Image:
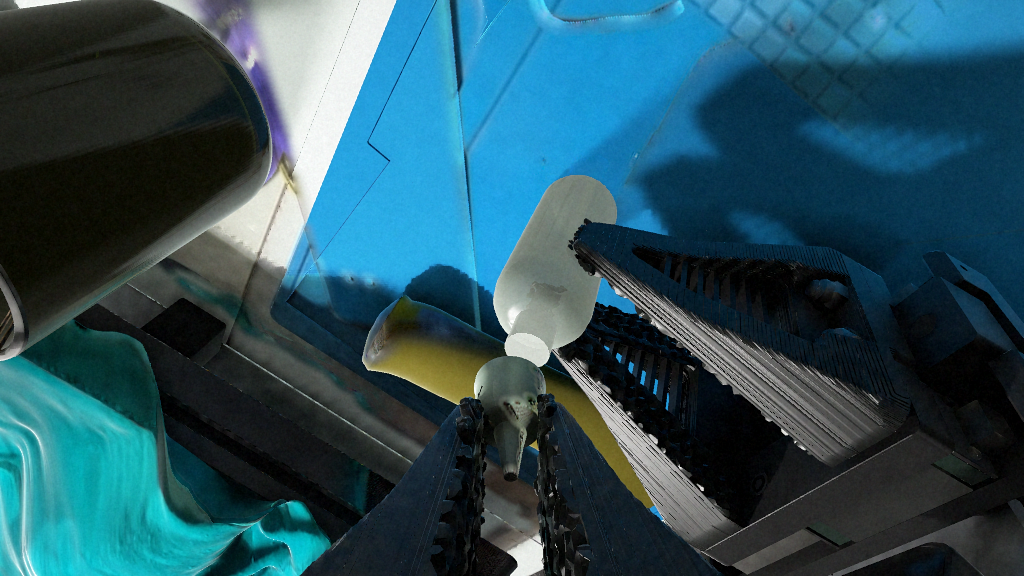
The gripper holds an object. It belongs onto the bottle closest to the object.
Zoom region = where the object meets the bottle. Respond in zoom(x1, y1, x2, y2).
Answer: zoom(320, 266, 630, 576)
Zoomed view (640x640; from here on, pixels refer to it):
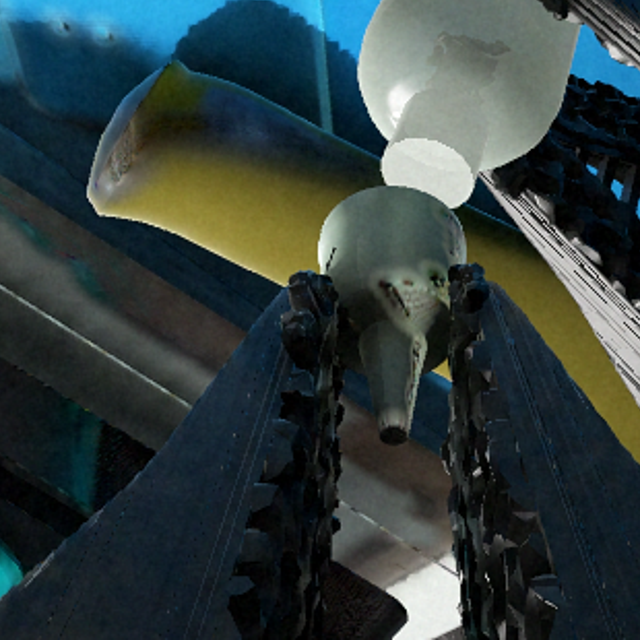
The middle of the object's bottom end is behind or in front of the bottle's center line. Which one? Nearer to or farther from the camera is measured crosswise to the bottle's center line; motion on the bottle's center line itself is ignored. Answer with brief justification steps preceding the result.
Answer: Leading end at (392, 244), bottle at (426, 175)
Gap along the axis ≈ 14.1 mm
Pushed straight on, it lands at (427, 154)
Its miss has a component of 19.8 px toward the viewer
Scale that way ≈ 6.42 px/mm
Offset = 19.8 / 6.42 = 3.1 mm
=> in front
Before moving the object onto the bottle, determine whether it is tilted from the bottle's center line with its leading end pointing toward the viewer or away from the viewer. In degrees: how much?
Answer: away, 11°
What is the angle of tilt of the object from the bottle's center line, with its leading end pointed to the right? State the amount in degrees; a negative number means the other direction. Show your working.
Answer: Leading end at (392, 244)
20 mm back along its center line: (392, 398)
If it were straight, that would be at (328, 410)
The difference has a component of 54.7 px to the right
At about 11.8 px/mm, that's 54.7 / 11.8 = 4.6 mm
Its rear end leans asin(4.6 / 20) = 13° that way, so its leading end points to the left
=> -13
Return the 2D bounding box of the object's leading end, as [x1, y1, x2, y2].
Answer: [319, 184, 465, 300]
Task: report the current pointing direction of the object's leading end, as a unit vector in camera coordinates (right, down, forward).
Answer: [0.00, -0.48, 0.88]
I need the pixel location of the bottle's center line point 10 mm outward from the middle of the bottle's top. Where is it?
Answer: (403, 238)
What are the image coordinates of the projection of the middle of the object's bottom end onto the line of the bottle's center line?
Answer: (392, 266)
